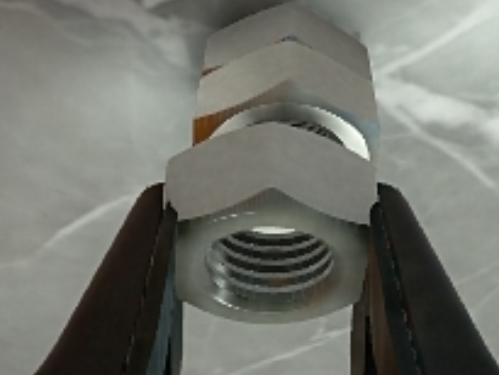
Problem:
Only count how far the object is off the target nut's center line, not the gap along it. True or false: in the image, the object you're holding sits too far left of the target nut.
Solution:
True

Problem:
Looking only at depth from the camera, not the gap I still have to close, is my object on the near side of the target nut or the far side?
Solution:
It's on the near side.

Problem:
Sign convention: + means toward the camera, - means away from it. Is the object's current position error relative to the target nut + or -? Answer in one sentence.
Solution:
The error is +.

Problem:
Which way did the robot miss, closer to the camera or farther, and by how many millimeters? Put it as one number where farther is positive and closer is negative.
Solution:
-2 mm

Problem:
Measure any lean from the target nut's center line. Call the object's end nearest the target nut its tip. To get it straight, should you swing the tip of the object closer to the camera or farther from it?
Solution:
farther

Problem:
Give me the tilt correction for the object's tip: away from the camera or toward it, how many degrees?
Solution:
Away from the camera, 10.8°
